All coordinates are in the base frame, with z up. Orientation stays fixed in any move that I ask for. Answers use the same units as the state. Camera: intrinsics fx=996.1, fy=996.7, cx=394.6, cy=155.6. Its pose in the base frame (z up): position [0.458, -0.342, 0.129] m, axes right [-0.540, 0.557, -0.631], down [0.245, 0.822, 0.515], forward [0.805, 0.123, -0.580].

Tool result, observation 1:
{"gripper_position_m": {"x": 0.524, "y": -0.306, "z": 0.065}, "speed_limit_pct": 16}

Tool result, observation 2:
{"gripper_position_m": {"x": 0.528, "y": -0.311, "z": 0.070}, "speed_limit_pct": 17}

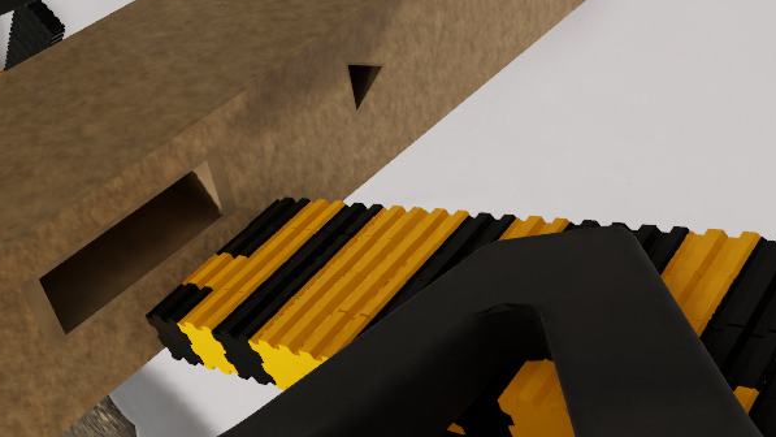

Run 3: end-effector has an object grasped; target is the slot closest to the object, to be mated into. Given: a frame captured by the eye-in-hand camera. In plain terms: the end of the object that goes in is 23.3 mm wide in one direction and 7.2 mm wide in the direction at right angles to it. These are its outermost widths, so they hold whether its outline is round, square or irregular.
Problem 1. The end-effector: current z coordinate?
0.070
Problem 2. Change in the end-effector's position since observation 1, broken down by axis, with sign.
{"x": 0.004, "y": -0.005, "z": 0.005}
